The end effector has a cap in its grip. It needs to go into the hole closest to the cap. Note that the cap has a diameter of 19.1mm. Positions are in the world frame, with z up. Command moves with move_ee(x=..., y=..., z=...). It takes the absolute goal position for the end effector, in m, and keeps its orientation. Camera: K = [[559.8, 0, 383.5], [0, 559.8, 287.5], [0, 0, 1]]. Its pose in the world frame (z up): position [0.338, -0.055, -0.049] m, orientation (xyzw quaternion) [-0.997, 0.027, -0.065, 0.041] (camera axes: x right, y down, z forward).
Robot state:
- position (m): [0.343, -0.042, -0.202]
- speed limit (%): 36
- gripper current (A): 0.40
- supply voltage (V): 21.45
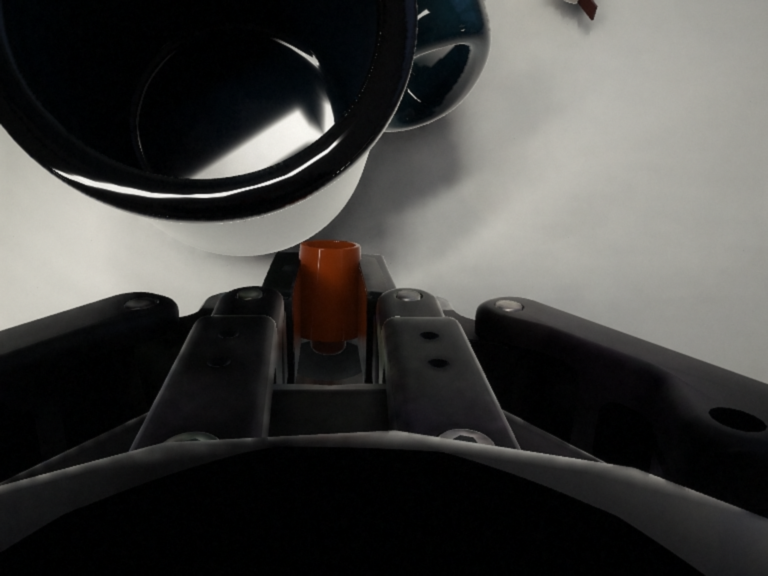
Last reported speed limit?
36%
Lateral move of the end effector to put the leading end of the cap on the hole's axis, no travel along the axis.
move_ee(x=0.343, y=-0.043, z=-0.201)
